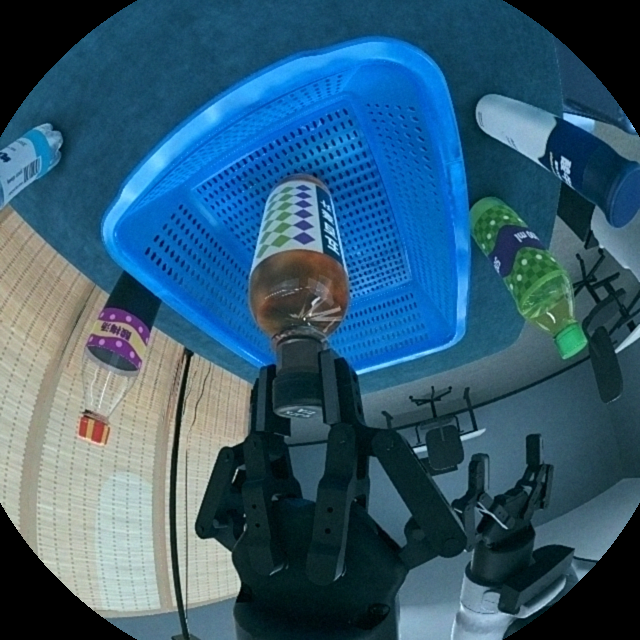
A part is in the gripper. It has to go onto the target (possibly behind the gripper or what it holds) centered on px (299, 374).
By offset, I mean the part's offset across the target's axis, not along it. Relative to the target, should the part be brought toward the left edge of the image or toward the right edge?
It should be brought toward the left edge.

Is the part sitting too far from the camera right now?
Yes
